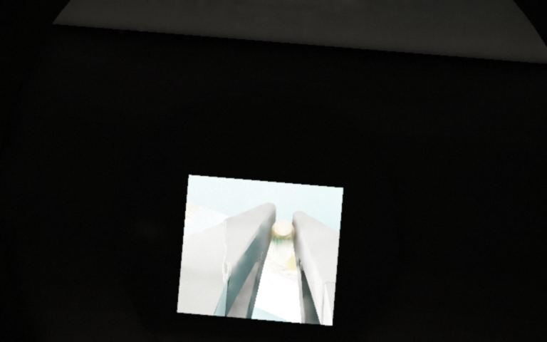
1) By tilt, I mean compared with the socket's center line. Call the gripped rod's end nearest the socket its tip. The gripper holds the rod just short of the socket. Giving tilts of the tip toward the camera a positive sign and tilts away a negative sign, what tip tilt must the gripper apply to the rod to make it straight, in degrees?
+7°

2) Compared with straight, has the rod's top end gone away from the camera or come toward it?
Toward

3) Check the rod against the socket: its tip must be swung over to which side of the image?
Right

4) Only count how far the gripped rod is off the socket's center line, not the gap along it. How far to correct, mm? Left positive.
-4.4 mm

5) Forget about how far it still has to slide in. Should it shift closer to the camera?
Yes

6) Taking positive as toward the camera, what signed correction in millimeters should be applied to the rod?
+1.9 mm
